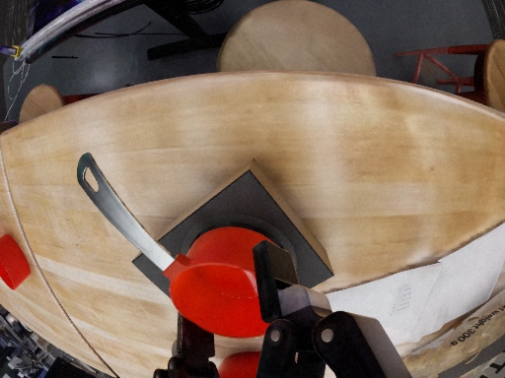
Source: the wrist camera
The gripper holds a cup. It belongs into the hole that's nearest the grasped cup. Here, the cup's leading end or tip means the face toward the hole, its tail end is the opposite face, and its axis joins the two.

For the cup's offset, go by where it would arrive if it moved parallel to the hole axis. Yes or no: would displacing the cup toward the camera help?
No
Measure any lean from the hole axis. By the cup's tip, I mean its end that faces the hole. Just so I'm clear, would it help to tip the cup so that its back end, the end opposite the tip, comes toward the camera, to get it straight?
Yes
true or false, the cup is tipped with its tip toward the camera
true
